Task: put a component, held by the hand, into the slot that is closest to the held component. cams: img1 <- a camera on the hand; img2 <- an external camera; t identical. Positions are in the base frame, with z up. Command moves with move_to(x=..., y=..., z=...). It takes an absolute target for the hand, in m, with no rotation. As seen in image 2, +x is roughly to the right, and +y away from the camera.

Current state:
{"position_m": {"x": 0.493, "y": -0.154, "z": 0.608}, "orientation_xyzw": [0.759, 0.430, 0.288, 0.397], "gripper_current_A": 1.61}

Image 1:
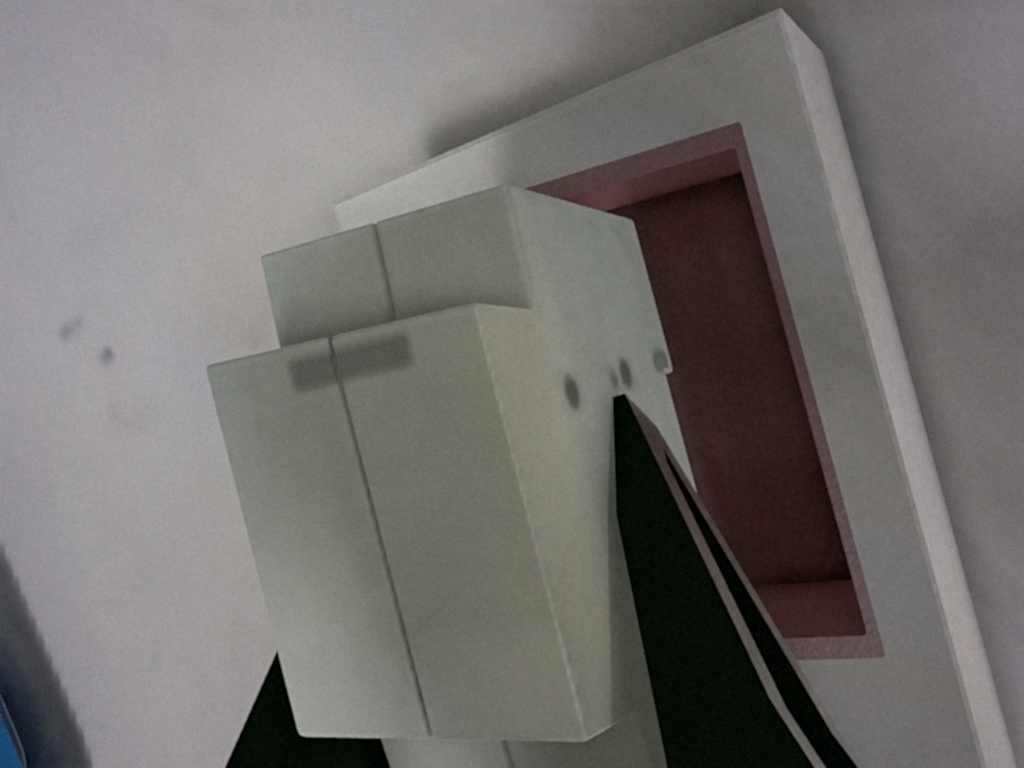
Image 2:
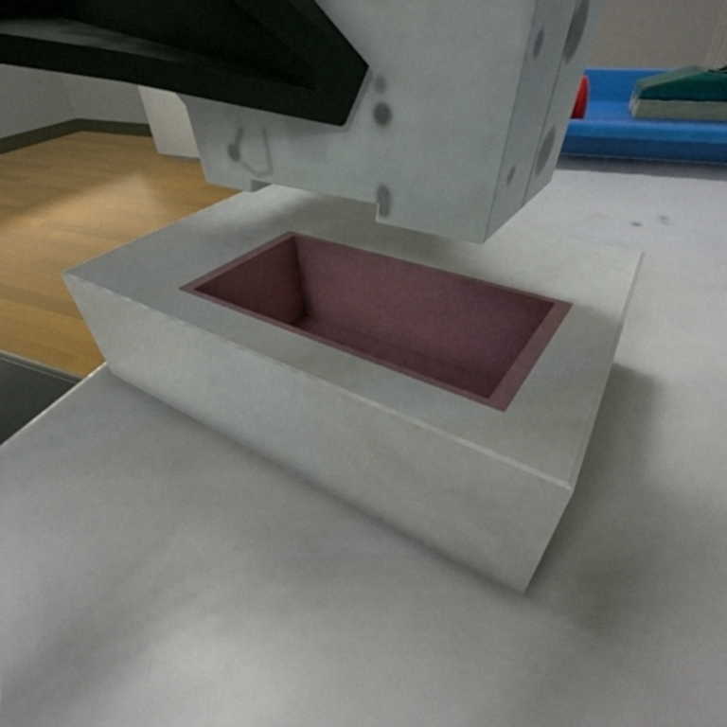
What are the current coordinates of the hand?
{"x": 0.493, "y": -0.154, "z": 0.608}

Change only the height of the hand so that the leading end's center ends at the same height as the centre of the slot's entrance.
move_to(x=0.493, y=-0.154, z=0.585)
